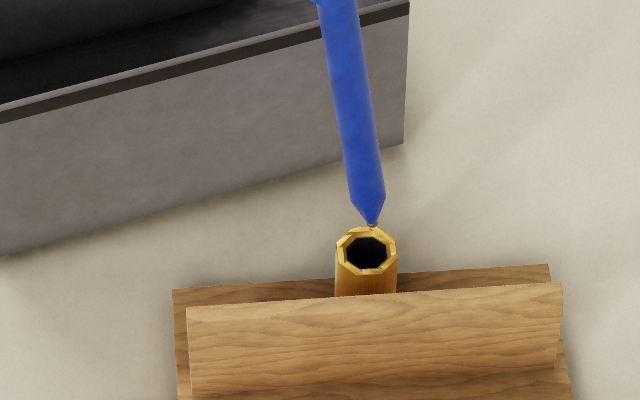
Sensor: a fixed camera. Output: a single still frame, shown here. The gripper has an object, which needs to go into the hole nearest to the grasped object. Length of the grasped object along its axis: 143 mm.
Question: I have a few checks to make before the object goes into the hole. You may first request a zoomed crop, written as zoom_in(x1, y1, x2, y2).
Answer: zoom_in(310, 140, 450, 280)
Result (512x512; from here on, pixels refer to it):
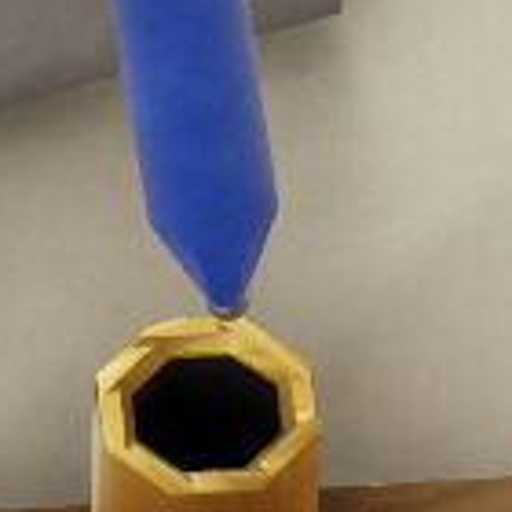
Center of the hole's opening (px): (207, 403)
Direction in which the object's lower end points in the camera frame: [0.12, 0.61, 0.78]
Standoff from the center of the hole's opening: 3.0 mm
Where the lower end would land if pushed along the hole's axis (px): (229, 335)
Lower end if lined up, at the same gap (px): (208, 380)
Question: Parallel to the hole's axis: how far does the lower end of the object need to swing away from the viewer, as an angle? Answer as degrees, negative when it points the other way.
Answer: 0
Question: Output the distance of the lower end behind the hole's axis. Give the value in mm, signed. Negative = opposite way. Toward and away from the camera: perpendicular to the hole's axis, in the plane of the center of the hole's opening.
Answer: +6.7
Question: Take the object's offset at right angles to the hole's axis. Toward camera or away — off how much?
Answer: 6.7 mm away from the camera.
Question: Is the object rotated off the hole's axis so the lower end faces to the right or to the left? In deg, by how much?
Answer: 7 degrees right
